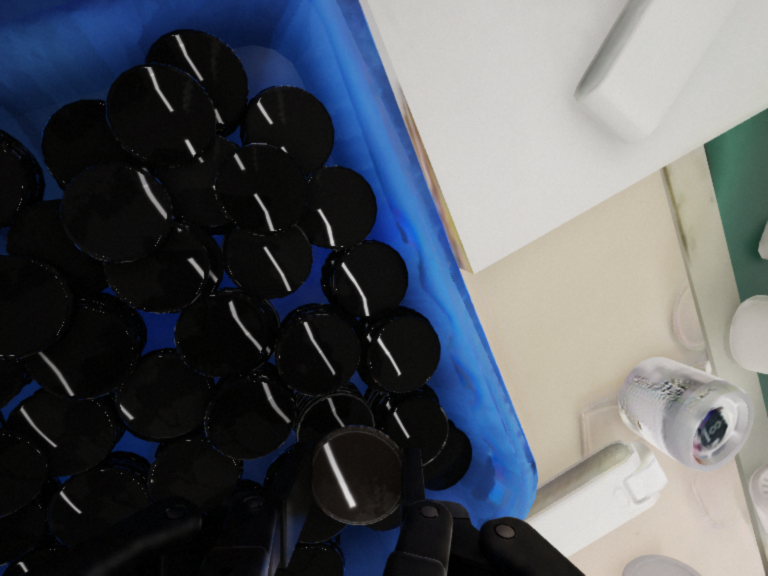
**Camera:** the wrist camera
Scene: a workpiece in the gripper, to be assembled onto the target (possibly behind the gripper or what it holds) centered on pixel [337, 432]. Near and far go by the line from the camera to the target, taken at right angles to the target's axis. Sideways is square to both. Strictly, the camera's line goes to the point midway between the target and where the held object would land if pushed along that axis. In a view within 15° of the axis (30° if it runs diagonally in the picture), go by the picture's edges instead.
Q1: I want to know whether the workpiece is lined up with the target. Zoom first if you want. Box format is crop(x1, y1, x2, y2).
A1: crop(240, 350, 460, 570)
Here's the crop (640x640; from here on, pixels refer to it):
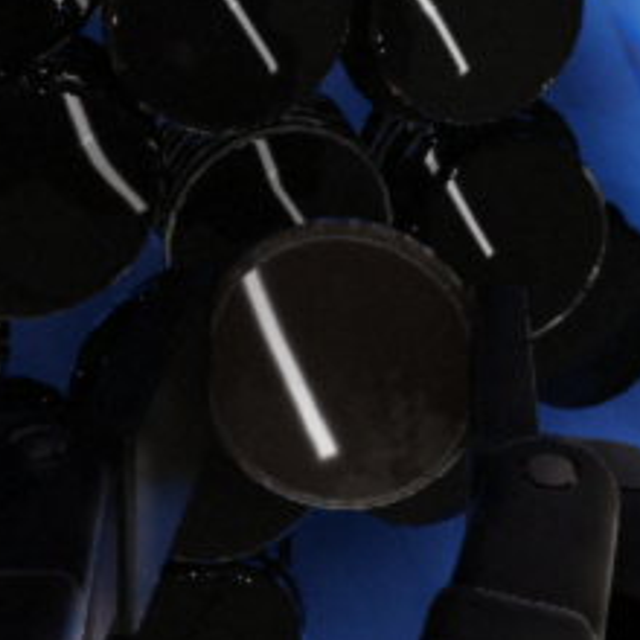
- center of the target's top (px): (283, 241)
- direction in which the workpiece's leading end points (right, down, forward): [0.06, -0.05, 1.00]
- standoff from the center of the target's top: 35.2 mm
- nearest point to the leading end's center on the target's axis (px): (343, 369)
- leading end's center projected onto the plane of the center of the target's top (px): (283, 230)
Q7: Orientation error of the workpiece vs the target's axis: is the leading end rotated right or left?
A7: right
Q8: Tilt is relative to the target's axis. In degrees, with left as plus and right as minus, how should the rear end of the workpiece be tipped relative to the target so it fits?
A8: -18°
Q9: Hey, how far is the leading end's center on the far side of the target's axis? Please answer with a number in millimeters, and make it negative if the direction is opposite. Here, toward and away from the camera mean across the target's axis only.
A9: -1.6
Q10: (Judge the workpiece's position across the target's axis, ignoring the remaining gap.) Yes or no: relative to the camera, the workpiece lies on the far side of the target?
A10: No
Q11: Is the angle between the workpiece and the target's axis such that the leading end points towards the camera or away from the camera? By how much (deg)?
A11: 14° away
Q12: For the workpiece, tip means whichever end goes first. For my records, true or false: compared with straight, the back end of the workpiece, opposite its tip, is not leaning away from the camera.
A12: True
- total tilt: 23°
